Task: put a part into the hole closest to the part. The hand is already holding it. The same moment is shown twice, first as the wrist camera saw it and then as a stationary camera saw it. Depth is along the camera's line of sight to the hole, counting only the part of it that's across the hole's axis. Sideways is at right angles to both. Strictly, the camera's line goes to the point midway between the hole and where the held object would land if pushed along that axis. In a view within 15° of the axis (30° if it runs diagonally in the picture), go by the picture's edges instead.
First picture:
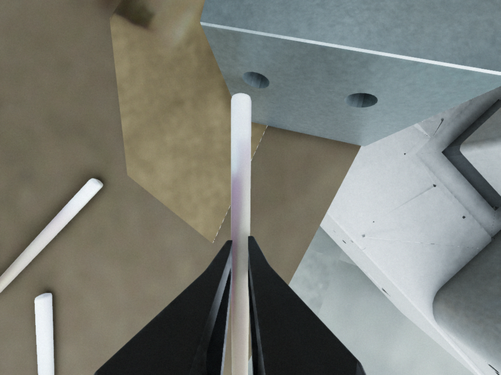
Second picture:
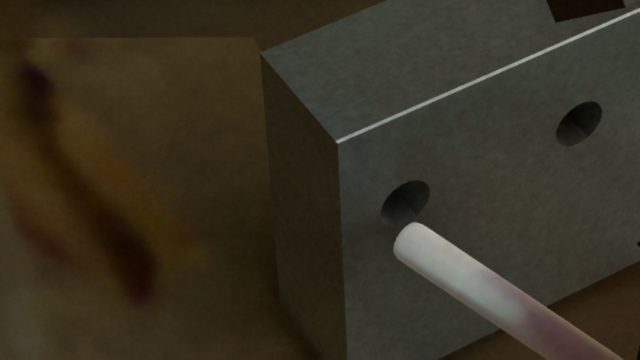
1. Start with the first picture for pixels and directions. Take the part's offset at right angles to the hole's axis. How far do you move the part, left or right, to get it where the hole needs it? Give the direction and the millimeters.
6.1 mm right
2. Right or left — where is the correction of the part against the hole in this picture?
Right
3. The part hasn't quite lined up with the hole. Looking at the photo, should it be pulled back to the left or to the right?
It should be pulled back to the right.
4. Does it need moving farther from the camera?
No.
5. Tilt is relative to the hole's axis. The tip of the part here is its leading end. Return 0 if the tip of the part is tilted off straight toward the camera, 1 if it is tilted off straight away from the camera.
1
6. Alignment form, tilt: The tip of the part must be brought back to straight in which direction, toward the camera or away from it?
The tip must be brought back 5° toward the camera.
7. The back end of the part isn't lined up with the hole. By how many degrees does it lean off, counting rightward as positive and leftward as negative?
+13°
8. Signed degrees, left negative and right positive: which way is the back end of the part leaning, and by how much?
+13°
